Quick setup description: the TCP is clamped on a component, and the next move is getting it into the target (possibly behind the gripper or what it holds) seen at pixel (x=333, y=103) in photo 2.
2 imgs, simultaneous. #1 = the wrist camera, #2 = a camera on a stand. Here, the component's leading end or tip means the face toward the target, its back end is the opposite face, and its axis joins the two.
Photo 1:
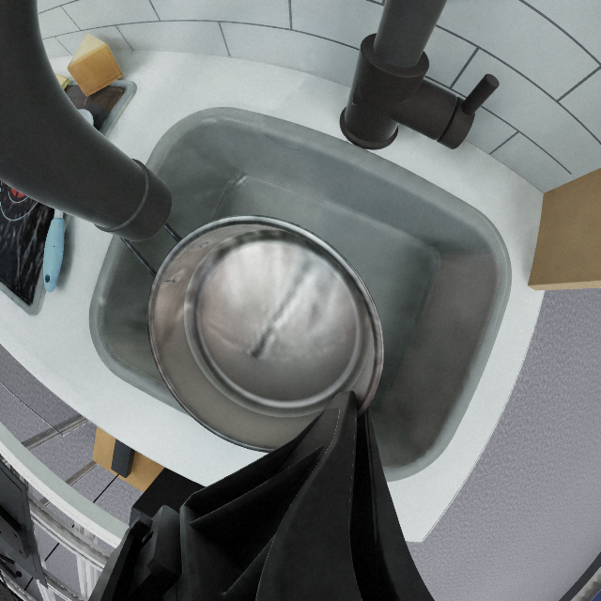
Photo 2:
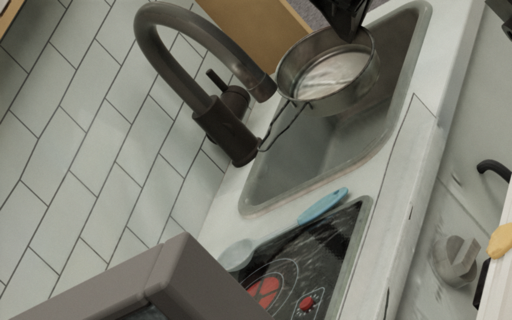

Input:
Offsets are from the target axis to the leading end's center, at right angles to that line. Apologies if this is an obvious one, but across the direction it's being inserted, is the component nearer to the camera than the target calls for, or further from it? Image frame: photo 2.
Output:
nearer

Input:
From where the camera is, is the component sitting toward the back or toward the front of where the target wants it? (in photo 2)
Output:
front

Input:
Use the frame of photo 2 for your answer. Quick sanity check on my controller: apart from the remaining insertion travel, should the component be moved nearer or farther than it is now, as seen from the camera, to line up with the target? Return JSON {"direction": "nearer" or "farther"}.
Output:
{"direction": "farther"}

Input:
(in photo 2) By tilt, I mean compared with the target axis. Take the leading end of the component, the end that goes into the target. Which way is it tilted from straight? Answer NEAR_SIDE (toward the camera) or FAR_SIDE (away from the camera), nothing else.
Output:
FAR_SIDE

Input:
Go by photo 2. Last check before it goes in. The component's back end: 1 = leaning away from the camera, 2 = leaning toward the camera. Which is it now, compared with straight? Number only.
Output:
2

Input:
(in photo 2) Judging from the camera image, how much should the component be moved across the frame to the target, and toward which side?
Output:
14 mm toward the left

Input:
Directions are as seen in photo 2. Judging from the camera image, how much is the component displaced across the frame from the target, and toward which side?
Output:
14 mm toward the right

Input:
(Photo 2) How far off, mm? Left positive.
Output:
-14 mm

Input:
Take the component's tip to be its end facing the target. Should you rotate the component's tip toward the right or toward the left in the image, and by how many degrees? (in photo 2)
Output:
Toward the right, 10°
